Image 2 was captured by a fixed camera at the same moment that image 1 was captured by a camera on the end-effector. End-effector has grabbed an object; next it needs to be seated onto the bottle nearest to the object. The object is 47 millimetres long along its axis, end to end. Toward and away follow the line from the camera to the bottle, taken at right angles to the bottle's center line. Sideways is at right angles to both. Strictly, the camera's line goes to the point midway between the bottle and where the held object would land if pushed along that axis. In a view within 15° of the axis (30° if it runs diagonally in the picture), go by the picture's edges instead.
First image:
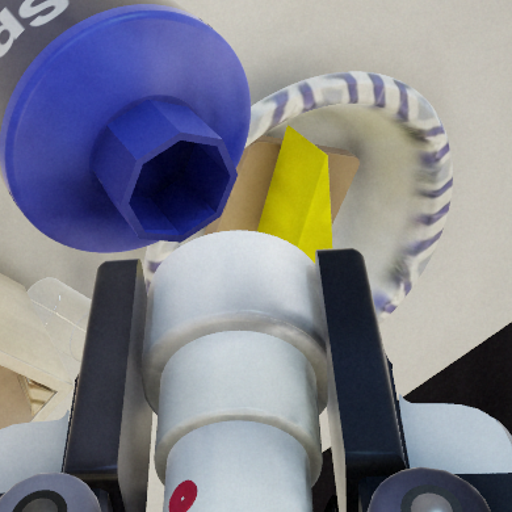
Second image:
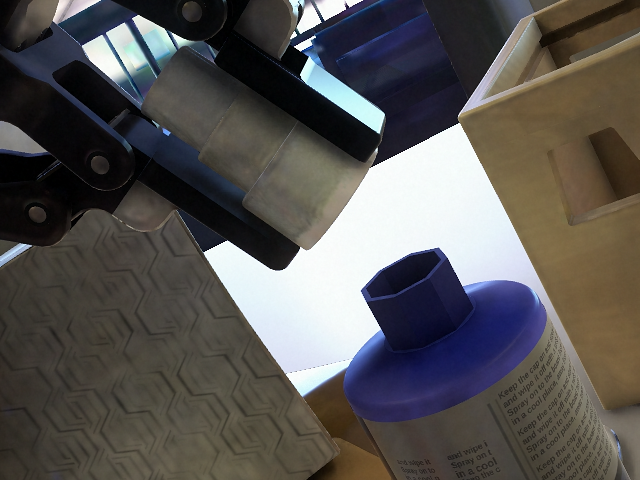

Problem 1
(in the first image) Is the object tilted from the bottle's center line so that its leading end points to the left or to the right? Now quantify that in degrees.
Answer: 25° right

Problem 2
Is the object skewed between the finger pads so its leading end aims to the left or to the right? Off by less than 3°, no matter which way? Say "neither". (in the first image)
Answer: neither

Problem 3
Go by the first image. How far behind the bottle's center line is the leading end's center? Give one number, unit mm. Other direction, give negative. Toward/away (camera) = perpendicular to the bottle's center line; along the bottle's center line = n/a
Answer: 4.4

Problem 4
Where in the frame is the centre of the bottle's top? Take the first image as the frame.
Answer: (181, 189)

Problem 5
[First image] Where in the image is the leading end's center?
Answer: (236, 299)

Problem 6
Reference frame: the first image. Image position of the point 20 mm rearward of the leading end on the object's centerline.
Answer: (239, 400)

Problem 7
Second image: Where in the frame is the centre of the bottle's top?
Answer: (403, 273)

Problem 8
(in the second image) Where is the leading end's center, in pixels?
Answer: (342, 199)

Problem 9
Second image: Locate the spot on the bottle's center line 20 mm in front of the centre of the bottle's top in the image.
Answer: (362, 198)

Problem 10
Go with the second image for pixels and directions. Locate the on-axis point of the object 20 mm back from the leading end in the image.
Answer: (266, 147)

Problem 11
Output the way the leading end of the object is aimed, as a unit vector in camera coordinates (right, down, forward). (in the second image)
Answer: [0.82, 0.56, 0.10]

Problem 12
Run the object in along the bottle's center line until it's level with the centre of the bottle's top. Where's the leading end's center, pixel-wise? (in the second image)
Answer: (391, 288)

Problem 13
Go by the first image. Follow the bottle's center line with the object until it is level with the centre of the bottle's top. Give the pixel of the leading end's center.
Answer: (172, 223)
